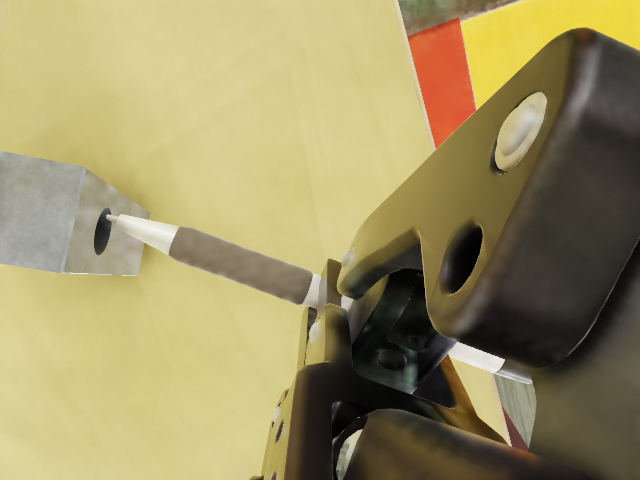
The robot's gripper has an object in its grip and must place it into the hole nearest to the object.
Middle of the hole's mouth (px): [103, 231]
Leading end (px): [106, 216]
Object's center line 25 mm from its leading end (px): [197, 249]
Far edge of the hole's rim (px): [110, 232]
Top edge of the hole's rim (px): [107, 207]
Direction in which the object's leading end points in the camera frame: [-0.93, -0.35, -0.13]
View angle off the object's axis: 74°
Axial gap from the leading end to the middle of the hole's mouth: 2.3 mm
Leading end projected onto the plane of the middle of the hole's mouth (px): [98, 215]
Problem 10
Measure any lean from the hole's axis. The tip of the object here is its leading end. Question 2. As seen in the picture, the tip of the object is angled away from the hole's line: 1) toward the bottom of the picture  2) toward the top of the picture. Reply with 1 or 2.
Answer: 2
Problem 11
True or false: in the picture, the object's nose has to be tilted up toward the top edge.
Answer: False
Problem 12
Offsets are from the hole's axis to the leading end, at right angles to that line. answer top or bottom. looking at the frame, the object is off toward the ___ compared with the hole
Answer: top
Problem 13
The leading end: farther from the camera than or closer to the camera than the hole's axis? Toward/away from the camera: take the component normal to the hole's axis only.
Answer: Closer
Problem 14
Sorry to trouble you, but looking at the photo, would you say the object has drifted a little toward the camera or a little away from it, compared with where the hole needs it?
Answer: toward
